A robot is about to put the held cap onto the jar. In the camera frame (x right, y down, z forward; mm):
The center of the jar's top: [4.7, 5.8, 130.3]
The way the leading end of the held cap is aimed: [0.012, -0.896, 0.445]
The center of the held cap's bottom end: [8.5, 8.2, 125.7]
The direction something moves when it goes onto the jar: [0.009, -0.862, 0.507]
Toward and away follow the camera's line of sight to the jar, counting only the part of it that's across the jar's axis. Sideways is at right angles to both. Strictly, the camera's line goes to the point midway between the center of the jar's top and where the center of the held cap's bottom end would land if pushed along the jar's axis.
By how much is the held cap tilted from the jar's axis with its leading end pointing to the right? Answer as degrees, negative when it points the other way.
0
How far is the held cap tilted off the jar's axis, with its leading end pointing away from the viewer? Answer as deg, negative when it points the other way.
-4
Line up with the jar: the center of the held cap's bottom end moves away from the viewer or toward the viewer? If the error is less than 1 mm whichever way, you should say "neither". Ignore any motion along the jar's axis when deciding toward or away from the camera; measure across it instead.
Away
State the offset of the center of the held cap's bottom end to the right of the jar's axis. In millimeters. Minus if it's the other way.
4.0
